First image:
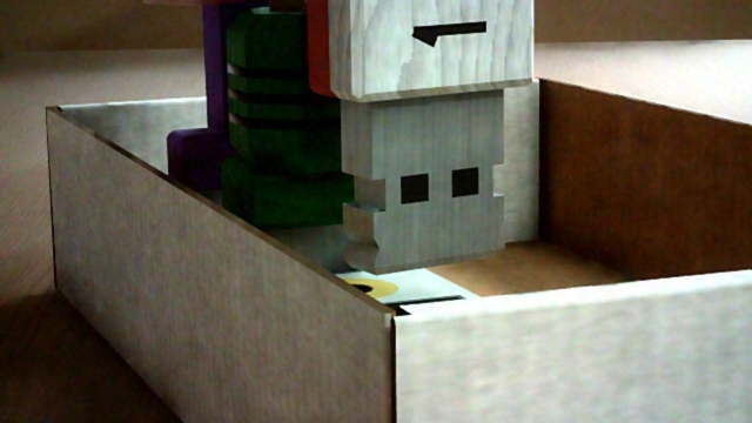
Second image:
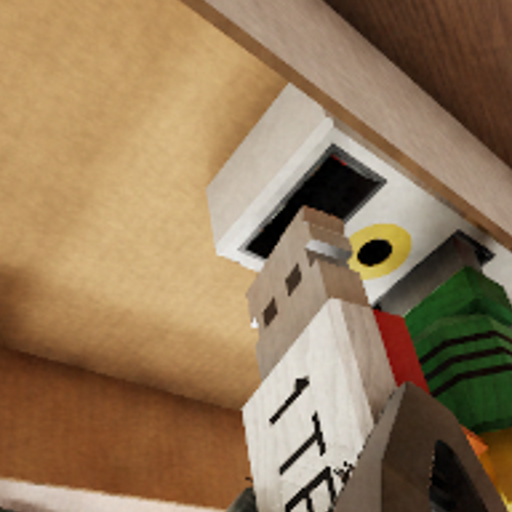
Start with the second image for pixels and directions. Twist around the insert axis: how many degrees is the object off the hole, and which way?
10°, counterclockwise

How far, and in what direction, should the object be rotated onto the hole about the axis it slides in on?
10 degrees clockwise

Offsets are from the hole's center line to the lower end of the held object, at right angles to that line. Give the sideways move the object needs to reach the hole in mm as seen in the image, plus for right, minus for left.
+8 mm

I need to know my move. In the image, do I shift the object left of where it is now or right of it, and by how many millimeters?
Right of it, 8 mm

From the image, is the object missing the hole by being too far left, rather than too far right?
Yes

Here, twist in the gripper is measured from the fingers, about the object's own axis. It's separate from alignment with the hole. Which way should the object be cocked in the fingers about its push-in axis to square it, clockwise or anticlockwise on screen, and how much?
clockwise, 10°
